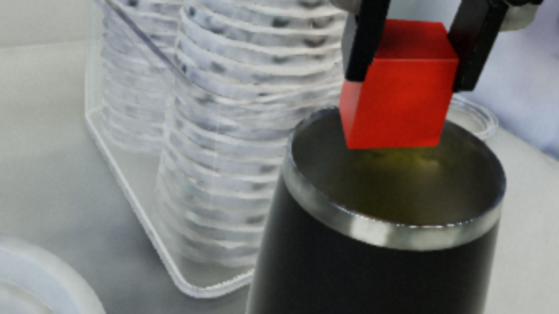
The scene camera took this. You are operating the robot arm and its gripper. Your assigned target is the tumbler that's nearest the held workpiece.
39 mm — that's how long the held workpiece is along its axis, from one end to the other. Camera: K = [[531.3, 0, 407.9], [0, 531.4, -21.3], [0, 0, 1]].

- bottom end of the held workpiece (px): [386, 125]
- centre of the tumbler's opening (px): [397, 154]
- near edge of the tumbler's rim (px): [385, 222]
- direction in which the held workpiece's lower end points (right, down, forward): [-0.21, 0.94, 0.26]
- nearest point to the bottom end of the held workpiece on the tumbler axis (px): [400, 142]
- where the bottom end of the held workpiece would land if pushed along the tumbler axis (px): [383, 137]
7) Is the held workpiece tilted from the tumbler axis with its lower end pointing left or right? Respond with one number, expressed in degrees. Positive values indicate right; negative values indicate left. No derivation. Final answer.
-1
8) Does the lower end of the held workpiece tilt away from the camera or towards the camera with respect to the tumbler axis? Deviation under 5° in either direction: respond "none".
none
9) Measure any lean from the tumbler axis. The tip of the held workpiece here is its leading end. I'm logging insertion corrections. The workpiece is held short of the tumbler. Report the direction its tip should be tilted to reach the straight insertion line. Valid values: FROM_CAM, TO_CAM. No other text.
TO_CAM
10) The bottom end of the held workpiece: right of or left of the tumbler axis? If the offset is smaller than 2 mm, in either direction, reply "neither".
left
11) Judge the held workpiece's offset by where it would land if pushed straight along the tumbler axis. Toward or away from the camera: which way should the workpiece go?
Toward the camera
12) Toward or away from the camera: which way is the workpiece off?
Away from the camera
